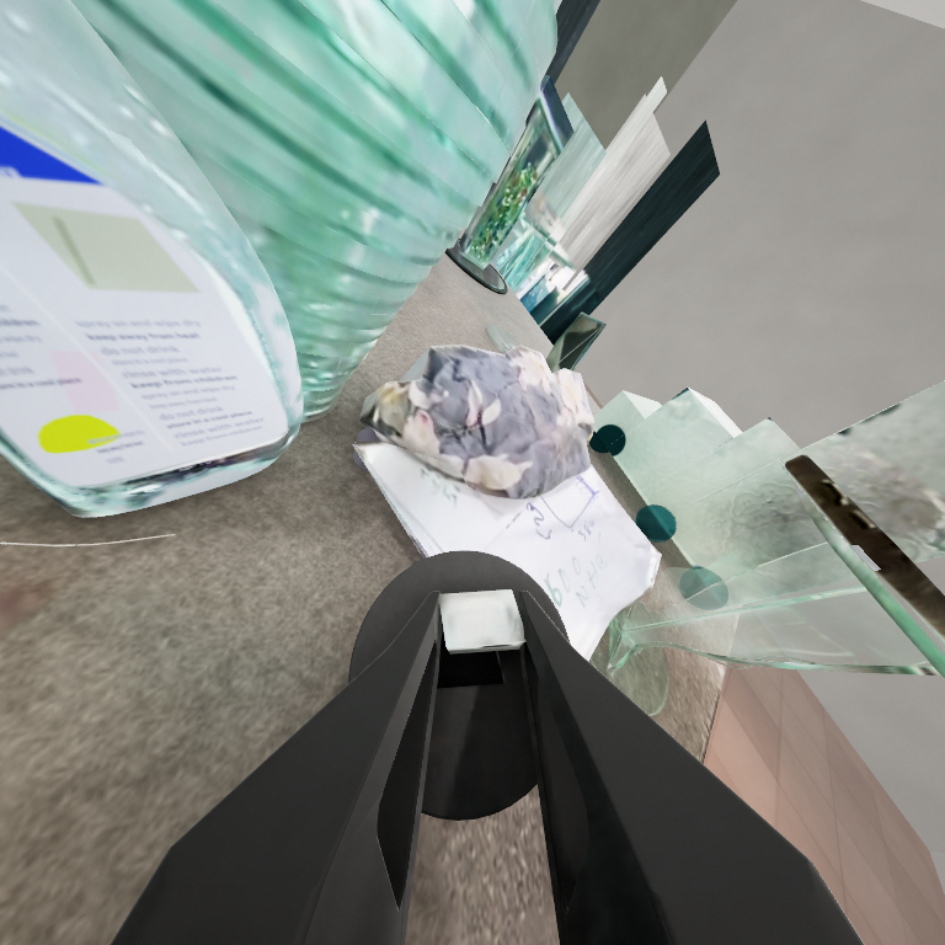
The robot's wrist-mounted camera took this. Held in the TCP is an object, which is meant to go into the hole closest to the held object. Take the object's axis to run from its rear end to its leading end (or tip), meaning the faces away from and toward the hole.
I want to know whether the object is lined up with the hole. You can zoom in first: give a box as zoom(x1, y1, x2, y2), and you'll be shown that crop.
zoom(390, 530, 580, 720)
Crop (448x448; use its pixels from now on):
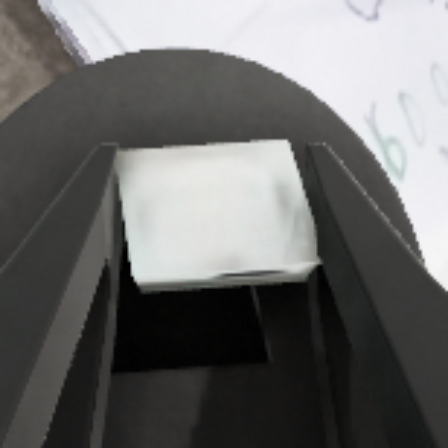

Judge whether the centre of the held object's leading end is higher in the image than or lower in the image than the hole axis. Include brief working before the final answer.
Leading end at (214, 229), hole at (167, 298)
Gap along the axis ≈ 0.8 mm
Pushed straight in, it lands at (214, 230)
Its miss has a component of 67.9 px up in the image
Scale that way ≈ 7.57 px/mm
Offset = 67.9 / 7.57 = 9.0 mm
Final answer: Higher

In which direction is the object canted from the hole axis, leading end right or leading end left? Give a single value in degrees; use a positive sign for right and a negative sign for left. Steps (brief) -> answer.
Leading end at (214, 229)
10 mm back along its center line: (215, 215)
If it were straight, that would be at (213, 216)
The difference has a component of 1.7 px right
At about 7.08 px/mm, that's 1.7 / 7.08 = 0.2 mm
Its rear end leans asin(0.2 / 10) = 1° that way, so its leading end points left
Final answer: -1
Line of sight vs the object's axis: 10°
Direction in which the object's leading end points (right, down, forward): [0.01, 0.60, 0.80]
